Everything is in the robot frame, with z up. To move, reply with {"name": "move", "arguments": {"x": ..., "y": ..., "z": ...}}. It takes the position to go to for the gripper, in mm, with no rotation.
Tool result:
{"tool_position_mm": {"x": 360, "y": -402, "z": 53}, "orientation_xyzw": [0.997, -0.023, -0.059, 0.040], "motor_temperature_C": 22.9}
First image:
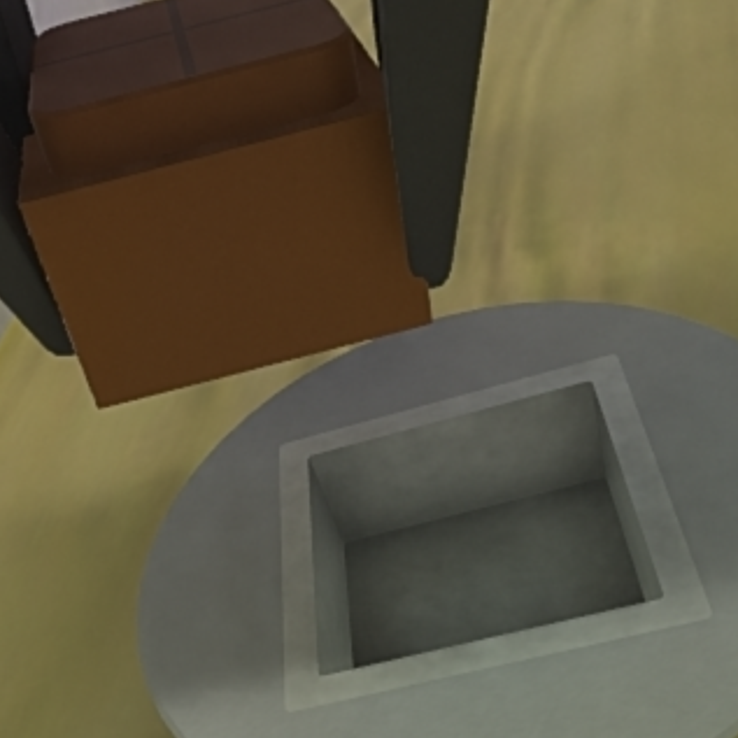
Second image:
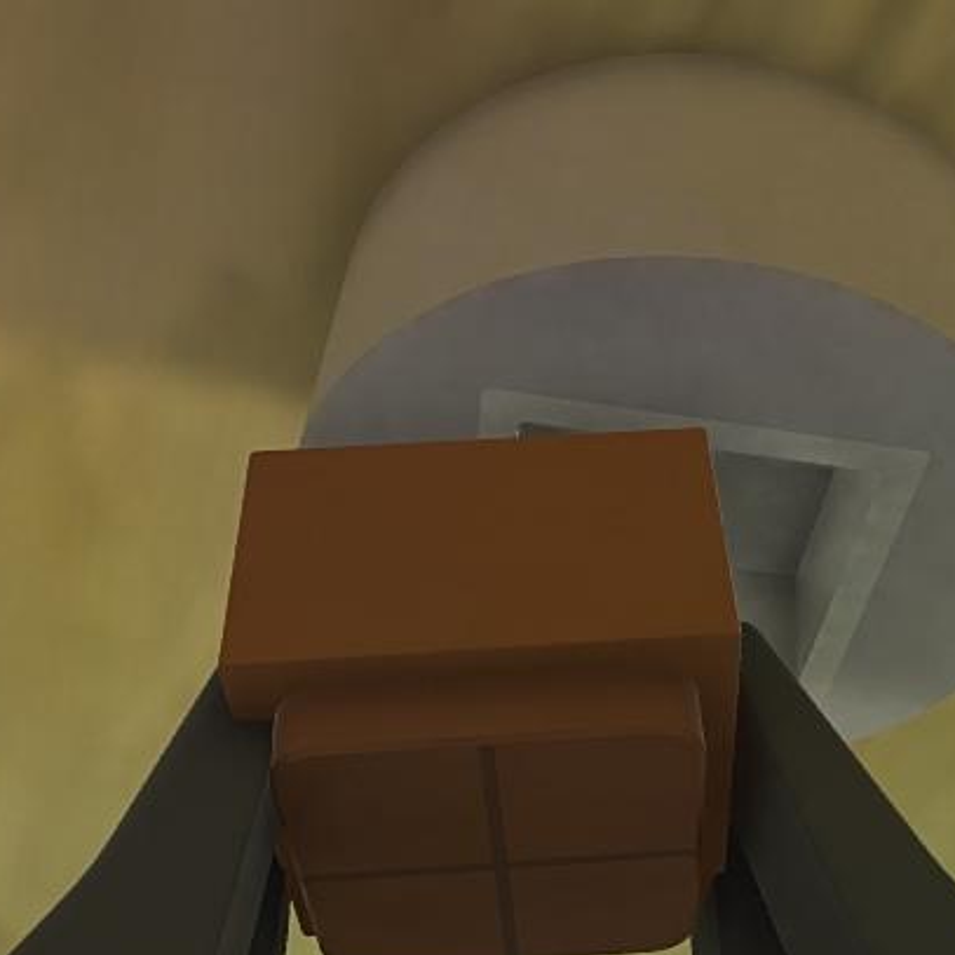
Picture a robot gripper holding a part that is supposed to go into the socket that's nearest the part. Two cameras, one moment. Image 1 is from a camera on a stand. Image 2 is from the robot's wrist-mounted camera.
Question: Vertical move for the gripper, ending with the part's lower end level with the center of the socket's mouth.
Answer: {"name": "move", "arguments": {"x": 360, "y": -402, "z": 32}}
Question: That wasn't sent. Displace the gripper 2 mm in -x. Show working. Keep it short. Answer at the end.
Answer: Now at {"x": 360, "y": -402, "z": 53}
Move by {"x": -2, "y": 0, "z": 0}
x: 360 - 2 = 358
y: -402 + 0 = -402
z: 53 + 0 = 53
=> {"name": "move", "arguments": {"x": 358, "y": -402, "z": 53}}
